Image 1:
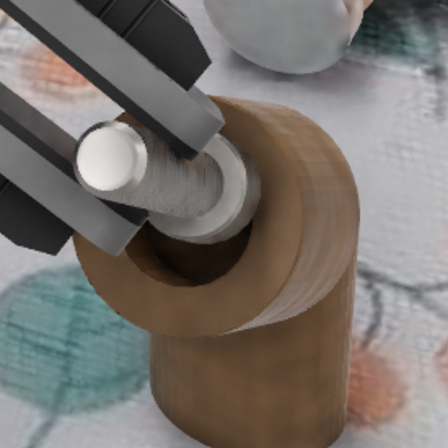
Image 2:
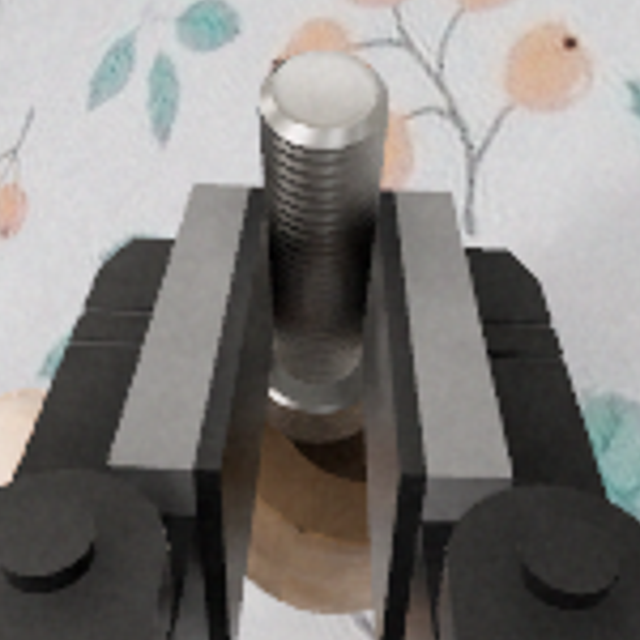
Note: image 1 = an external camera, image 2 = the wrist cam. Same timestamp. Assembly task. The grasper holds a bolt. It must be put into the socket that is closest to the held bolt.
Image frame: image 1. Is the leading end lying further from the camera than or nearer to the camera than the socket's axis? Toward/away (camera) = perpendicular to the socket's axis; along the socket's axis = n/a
nearer
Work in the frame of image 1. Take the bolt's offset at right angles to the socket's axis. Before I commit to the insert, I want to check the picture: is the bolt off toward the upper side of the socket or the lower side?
It's off toward the upper side in the picture.
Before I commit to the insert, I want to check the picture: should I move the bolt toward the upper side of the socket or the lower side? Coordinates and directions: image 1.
Move it toward the lower side in the picture.
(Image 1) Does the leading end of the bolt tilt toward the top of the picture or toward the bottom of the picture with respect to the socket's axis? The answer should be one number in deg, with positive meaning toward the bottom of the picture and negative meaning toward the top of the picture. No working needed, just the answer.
4
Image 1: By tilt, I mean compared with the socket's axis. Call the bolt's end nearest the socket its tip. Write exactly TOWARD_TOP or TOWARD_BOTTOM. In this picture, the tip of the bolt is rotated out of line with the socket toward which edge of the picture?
TOWARD_BOTTOM
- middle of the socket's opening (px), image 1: (183, 215)
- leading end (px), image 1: (207, 188)
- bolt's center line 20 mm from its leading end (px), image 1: (170, 177)
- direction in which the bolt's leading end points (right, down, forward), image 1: [0.35, 0.13, 0.93]
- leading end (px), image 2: (317, 383)
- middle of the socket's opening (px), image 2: (362, 401)
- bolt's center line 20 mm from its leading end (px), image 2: (319, 297)
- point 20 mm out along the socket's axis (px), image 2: (390, 318)
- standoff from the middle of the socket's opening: 2.1 mm
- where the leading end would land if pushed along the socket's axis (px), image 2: (315, 391)
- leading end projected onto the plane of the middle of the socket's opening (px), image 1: (212, 188)
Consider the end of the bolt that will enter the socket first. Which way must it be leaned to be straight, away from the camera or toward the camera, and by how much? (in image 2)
Toward the camera, 2°
